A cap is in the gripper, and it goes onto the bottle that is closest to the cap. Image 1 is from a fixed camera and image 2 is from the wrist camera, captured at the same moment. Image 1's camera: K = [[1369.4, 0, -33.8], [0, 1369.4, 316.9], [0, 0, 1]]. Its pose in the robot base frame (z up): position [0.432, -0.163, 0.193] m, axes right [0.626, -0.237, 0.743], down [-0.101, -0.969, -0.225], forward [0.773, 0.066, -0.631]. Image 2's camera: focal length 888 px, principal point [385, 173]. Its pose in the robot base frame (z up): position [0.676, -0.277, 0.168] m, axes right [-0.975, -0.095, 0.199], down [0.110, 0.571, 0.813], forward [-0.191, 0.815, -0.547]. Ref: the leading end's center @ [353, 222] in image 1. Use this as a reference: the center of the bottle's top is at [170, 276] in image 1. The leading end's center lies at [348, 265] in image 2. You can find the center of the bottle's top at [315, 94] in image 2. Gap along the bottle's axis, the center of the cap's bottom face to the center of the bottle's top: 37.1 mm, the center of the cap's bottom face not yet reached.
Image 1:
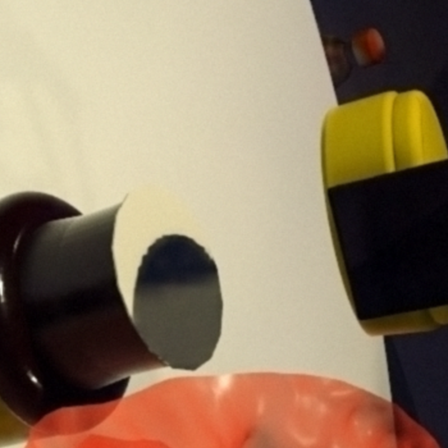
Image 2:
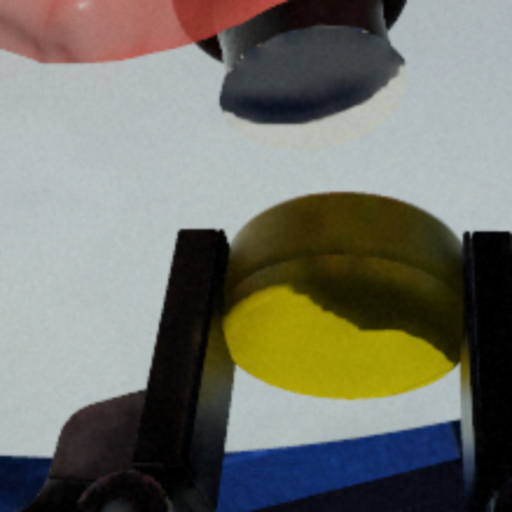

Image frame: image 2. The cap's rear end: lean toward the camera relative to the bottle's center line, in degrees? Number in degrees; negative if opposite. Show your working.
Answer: If it were straight, the cap would be seen about 62° from end-on
It's seen about 56° from end-on
Its rear end leans 62 - 56 = 6° toward the camera, so its leading end points away from the camera
Answer: 6

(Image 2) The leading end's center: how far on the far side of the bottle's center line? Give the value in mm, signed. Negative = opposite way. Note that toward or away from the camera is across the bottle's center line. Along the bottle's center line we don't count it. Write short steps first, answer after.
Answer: Image 2: leading end at [348, 265], bottle at [315, 94]
Image 1: leading end at [353, 222], bottle at [170, 276]
Let g be the gap along the axis, d the offset away from image 2's camera, and s the offset to the right in image 2
s ≈ -0.4 mm
In image 2 it looks 28.9 mm out along the axis: 0.78 g + 0.63 d = 28.9
In image 1 it looks -0.3 mm across the axis (down is positive): -1.0 d + 0.09 s = -0.3
Solving: g = 36.8 mm, d = 0.3 mm
Answer: 0.3

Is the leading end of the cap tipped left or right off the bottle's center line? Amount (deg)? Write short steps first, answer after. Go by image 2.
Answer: Leading end at [348, 265]
10 mm back along its center line: [346, 318]
If it were straight, that would be at [359, 319]
The difference has a component of 12.6 px left
At about 6.27 px/mm, that's 12.6 / 6.27 = 2.0 mm
Its rear end leans asin(2.0 / 10) = 12° that way, so its leading end points right
Answer: right, 12°
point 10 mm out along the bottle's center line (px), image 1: [216, 263]
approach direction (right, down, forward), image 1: [-0.74, 0.22, 0.63]
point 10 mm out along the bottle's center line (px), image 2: [324, 135]
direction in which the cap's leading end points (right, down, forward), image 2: [0.01, -0.77, 0.64]
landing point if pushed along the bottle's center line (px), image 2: [313, 95]
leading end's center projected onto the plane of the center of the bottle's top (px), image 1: [171, 275]
